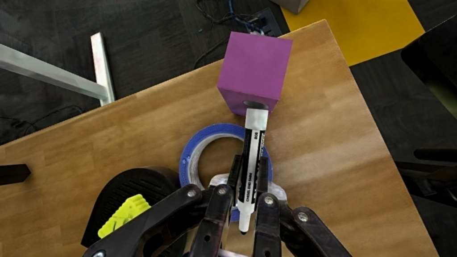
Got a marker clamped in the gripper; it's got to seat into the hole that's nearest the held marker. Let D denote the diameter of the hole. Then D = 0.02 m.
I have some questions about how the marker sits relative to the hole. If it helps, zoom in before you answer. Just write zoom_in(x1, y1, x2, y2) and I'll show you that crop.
zoom_in(190, 80, 310, 200)
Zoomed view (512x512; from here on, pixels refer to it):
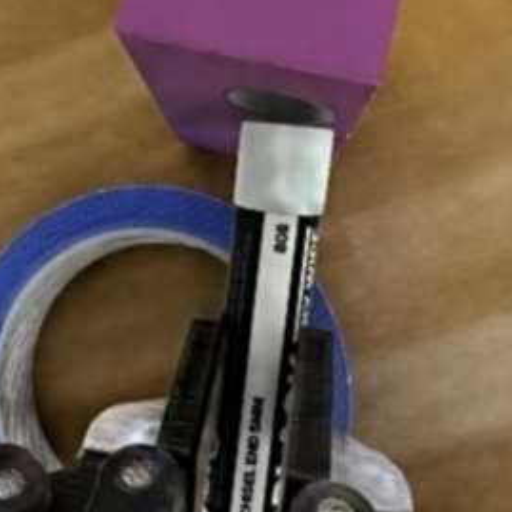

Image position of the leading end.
(287, 125)

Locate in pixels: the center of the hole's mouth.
(277, 107)

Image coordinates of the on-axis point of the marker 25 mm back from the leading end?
(273, 248)

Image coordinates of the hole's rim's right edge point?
(327, 117)

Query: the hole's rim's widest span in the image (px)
102

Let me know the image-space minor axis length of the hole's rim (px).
25

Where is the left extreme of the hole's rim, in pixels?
(227, 96)

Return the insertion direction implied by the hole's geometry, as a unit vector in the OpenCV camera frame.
[0.24, -0.97, 0.07]

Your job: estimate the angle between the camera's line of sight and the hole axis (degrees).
76

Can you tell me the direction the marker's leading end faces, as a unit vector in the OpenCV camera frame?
[0.10, -0.99, -0.12]

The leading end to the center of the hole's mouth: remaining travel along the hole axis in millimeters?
2.8 mm

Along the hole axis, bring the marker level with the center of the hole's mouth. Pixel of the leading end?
(290, 112)

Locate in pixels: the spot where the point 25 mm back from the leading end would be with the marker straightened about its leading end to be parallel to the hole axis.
(258, 247)

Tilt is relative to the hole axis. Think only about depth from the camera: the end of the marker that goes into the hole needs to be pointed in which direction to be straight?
Away from the camera

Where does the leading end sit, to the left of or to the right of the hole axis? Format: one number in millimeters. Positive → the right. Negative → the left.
2.9

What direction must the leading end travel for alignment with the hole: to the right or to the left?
Left

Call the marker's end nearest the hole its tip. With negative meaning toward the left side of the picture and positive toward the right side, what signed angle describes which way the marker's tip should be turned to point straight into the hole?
+7°

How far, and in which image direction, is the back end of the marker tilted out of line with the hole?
7° to the right

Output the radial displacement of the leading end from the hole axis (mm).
3.3
